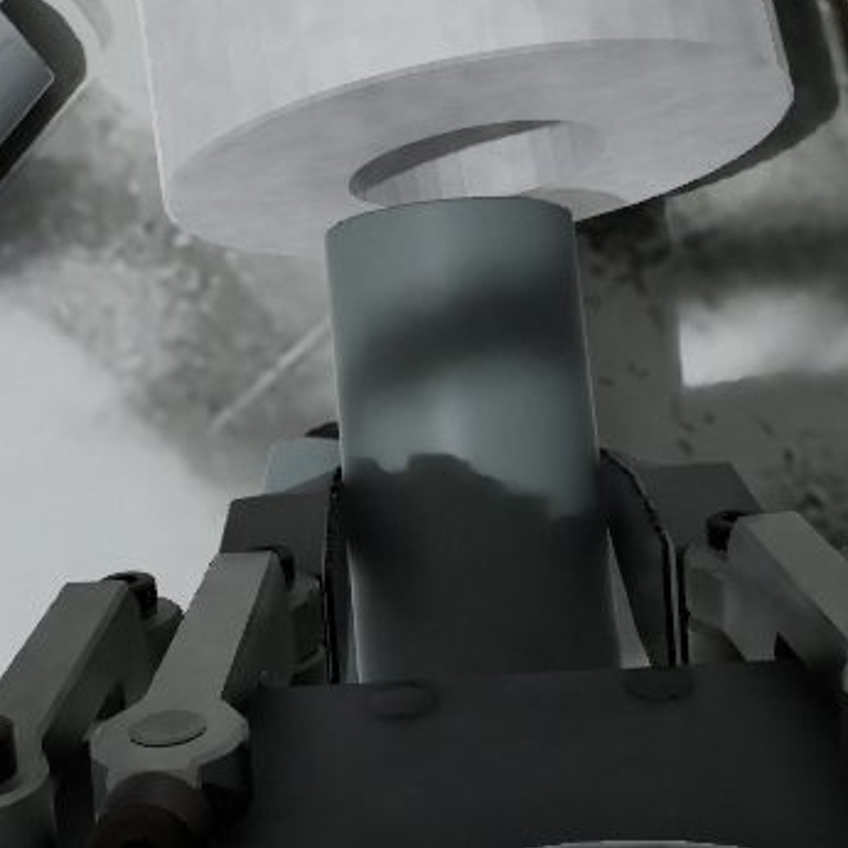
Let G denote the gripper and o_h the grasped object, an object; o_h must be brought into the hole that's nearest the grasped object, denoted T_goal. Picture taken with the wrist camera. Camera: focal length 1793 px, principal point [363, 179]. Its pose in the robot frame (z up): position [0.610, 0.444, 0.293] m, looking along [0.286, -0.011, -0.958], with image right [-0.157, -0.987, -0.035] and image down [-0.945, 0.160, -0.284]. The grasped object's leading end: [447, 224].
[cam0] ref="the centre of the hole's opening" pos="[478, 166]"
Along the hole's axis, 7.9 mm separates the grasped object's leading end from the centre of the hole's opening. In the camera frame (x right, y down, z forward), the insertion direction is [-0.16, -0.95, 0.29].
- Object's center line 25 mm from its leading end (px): [465, 414]
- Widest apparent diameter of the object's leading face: 249 px
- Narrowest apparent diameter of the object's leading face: 50 px
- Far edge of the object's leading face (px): [453, 247]
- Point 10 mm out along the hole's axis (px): [491, 237]
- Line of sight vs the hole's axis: 74°
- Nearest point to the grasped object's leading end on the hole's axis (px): [488, 222]
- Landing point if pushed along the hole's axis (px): [437, 168]
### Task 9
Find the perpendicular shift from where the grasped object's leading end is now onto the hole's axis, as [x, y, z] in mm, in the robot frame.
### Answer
[0.0, -5.6, -2.1]
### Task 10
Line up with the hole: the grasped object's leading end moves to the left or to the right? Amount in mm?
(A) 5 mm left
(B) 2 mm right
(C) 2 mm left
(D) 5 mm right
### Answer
D
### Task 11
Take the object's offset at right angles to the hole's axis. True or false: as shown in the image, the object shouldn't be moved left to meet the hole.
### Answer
True
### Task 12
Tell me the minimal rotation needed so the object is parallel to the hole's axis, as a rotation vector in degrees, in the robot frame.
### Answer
[0, 3, 4]
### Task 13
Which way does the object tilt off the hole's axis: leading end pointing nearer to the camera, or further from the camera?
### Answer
Nearer
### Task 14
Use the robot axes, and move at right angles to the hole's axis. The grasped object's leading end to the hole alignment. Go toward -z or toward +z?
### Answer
-z
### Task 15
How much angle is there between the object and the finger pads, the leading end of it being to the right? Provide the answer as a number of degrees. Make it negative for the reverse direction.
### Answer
-1
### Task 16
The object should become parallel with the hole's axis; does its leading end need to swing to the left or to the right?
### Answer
Left
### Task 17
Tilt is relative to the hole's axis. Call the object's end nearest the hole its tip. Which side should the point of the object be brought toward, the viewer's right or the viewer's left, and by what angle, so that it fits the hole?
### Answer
The viewer's left, 5°
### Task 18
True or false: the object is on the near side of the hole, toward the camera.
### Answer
True
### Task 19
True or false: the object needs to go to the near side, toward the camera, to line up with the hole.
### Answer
False
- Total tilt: 6°
